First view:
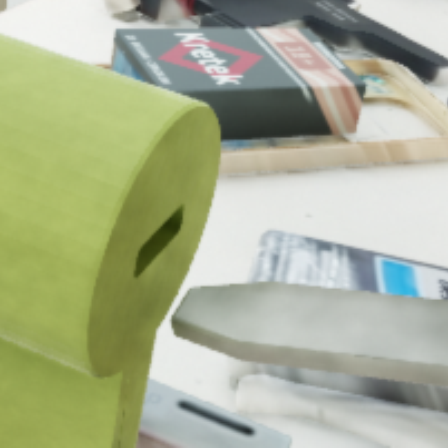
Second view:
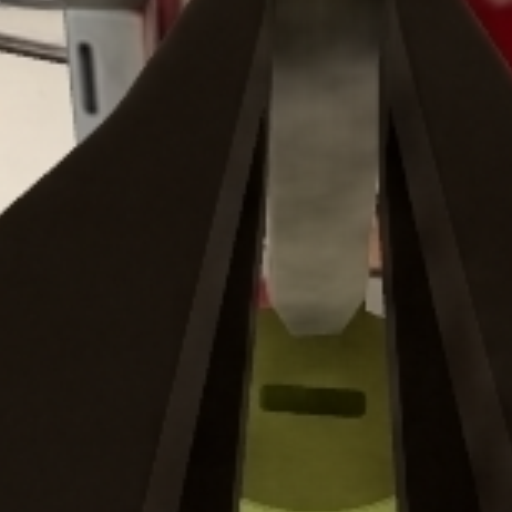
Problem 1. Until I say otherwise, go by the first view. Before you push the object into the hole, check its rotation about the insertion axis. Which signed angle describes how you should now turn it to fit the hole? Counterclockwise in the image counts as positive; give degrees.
-11°
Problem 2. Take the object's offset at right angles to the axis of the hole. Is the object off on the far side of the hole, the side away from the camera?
Yes
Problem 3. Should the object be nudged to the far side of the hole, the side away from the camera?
No
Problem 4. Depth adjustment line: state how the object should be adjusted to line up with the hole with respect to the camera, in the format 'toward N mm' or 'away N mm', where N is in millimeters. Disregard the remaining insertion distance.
toward 6.1 mm
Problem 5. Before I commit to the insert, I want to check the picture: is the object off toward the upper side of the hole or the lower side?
It's off toward the lower side in the picture.
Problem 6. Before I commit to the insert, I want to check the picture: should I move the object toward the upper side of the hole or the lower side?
Move it toward the upper side in the picture.
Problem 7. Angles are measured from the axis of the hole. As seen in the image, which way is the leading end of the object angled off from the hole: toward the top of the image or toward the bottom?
bottom
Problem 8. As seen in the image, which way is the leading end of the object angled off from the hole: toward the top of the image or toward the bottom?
bottom
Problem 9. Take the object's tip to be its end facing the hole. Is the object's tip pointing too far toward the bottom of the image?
Yes
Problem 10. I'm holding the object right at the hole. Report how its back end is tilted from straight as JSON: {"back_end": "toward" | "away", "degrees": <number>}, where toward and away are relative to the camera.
{"back_end": "toward", "degrees": 13}
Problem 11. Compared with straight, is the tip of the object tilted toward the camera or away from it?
The tip is tilted 13° away from the camera.
